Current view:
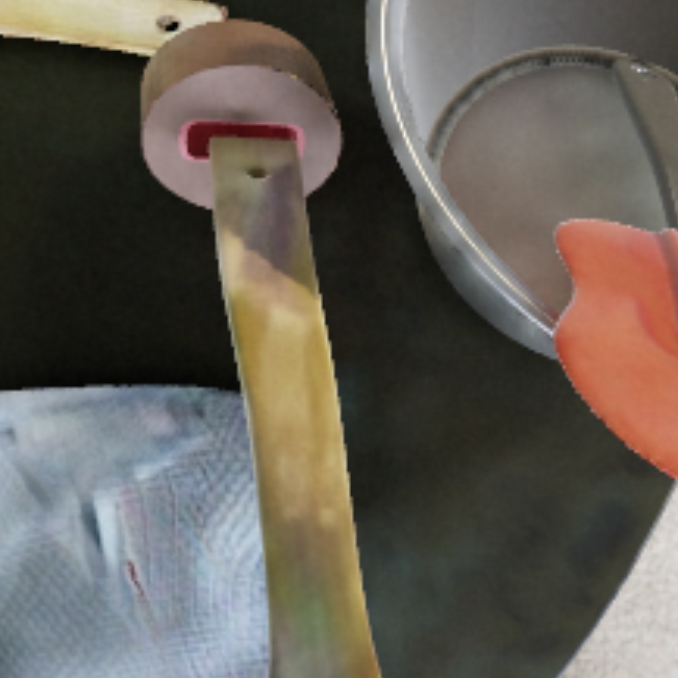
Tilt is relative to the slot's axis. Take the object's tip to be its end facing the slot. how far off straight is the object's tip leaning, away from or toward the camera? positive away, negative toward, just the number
-4.1°
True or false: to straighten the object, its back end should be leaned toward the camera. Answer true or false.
true
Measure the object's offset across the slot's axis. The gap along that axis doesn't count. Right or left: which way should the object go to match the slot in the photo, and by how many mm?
Left, 2.8 mm
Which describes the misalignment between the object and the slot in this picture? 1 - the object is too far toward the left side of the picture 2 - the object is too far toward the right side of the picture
2
